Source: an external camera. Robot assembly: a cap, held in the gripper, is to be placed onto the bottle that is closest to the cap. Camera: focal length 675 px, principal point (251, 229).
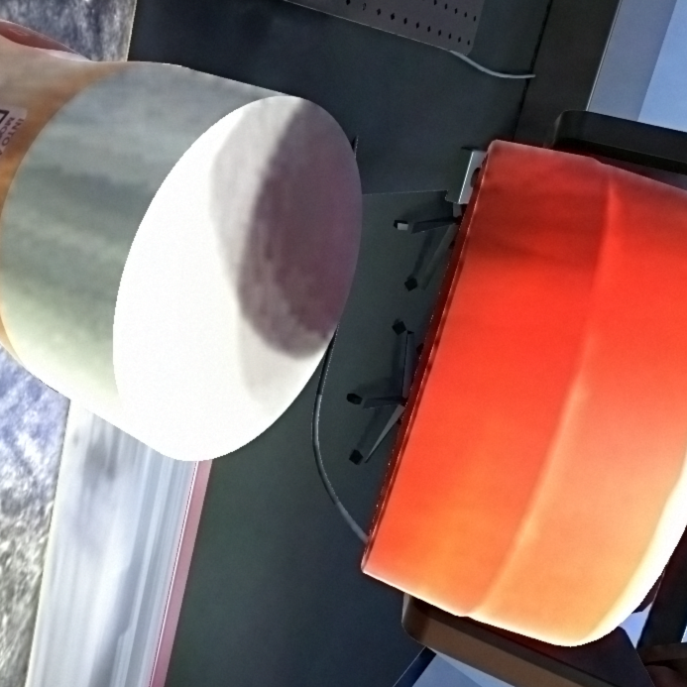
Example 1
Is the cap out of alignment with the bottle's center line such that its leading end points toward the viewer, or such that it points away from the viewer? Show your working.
If it were straight, the cap would be seen about 71° from end-on
It's seen about 91° from end-on
Its tail end leans 91 - 71 = 20° away from the viewer, so its leading end points toward the viewer
Answer: Toward

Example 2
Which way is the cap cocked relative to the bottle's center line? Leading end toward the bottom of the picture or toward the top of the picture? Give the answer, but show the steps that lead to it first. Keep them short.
Leading end at (424, 349)
30 mm back along its center line: (611, 411)
If it were straight, that would be at (612, 432)
The difference has a component of 20.5 px toward the top of the picture
At about 6.61 px/mm, that's 20.5 / 6.61 = 3.1 mm
Its tail end leans asin(3.1 / 30) = 6° that way, so its leading end points toward the bottom of the picture
Answer: Down

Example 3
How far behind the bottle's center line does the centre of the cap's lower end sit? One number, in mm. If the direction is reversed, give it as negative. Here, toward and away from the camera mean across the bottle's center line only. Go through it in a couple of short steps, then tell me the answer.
Leading end at (424, 349), bottle at (264, 284)
Gap along the axis ≈ 25.6 mm
Pushed straight on, it lands at (303, 296)
Its miss has a component of 40.2 px away from the viewer
Scale that way ≈ 2.82 px/mm
Offset = 40.2 / 2.82 = 14.3 mm
Answer: 14.3
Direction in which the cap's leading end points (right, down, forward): [-0.92, -0.28, 0.26]
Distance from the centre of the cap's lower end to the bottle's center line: 14.3 mm
